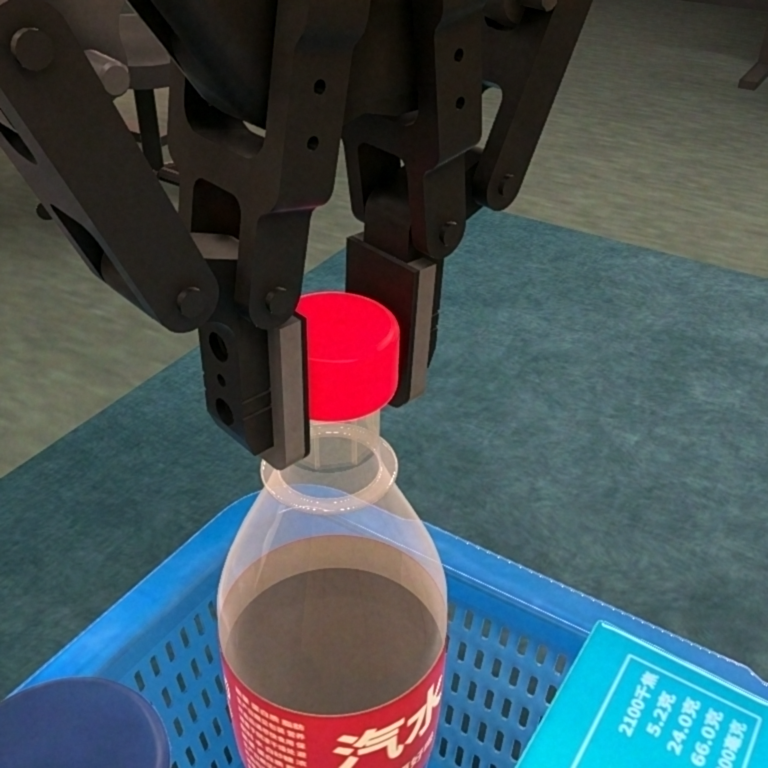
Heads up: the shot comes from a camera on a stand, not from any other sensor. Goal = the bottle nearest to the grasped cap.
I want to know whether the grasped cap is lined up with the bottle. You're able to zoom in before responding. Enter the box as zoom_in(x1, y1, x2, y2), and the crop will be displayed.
zoom_in(210, 250, 410, 450)
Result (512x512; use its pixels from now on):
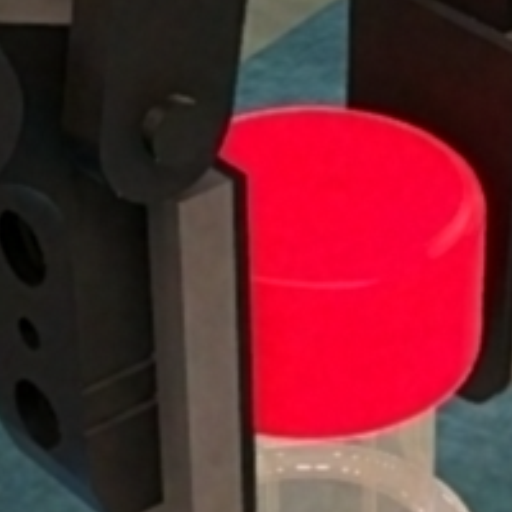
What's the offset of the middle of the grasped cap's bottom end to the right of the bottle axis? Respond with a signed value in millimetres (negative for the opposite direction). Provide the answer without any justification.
1.2
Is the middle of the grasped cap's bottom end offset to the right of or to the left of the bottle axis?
Right
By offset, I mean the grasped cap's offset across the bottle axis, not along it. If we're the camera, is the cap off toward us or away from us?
away from us
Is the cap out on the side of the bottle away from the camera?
Yes
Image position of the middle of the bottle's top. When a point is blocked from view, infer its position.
(300, 366)
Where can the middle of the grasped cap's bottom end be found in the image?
(313, 346)
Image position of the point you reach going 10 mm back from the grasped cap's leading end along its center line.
(312, 252)
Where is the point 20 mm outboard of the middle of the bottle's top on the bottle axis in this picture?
(294, 172)
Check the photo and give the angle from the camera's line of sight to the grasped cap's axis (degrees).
54.0°
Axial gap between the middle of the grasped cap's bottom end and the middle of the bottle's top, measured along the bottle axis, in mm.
1.2 mm
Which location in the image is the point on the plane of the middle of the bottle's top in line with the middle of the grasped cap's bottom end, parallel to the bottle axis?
(314, 357)
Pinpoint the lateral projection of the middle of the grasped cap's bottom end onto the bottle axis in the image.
(300, 355)
